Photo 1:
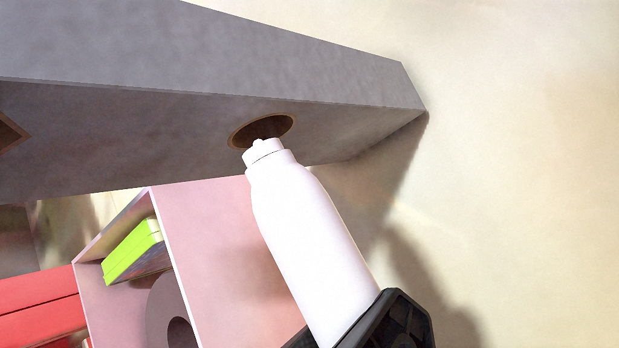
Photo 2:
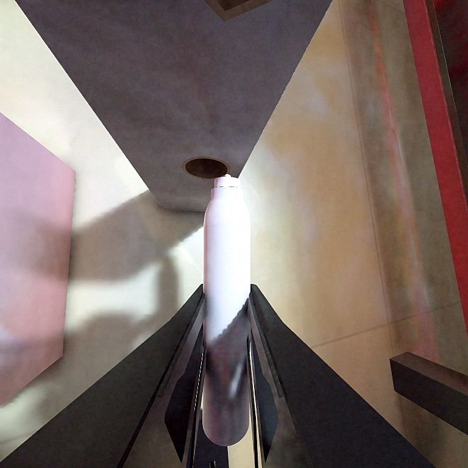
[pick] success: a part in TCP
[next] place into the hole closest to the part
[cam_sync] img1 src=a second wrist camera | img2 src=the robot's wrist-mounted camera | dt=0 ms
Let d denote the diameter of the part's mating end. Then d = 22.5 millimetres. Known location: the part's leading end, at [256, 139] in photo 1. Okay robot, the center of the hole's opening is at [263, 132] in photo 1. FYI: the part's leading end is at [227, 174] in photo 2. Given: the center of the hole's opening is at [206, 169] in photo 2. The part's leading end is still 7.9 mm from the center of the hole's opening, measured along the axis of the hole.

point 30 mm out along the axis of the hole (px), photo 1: [294, 209]
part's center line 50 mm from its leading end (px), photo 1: [334, 288]
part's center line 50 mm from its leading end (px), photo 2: [226, 276]
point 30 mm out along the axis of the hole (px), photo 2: [205, 222]
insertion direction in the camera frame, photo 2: [0.00, -0.99, 0.12]
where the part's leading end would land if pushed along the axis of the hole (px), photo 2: [227, 159]
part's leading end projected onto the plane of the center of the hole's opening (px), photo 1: [247, 117]

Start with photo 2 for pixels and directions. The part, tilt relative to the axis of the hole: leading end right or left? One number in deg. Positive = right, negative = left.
0

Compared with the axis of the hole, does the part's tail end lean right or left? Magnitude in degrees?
0°

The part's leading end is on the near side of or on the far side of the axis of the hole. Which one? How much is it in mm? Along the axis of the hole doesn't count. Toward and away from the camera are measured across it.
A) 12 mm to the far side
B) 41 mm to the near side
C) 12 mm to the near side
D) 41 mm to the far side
C

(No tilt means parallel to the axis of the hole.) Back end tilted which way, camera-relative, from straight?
Away from the camera.

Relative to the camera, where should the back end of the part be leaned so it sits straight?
Toward the camera

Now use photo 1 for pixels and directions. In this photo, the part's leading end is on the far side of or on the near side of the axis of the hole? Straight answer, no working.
near side

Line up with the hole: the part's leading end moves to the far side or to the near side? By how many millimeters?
far side, 16 mm
